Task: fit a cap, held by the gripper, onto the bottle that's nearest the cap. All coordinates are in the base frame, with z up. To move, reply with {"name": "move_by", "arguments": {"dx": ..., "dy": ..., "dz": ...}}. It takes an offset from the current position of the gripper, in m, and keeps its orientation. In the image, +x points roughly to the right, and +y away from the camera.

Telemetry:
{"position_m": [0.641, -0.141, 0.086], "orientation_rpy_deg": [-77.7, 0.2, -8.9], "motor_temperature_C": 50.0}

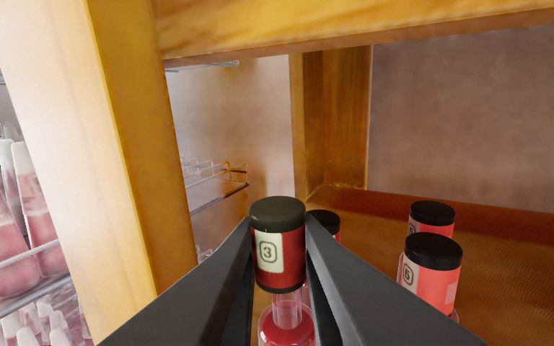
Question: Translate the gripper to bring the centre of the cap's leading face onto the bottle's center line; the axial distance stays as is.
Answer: {"name": "move_by", "arguments": {"dx": 0.002, "dy": 0.002, "dz": 0.000}}
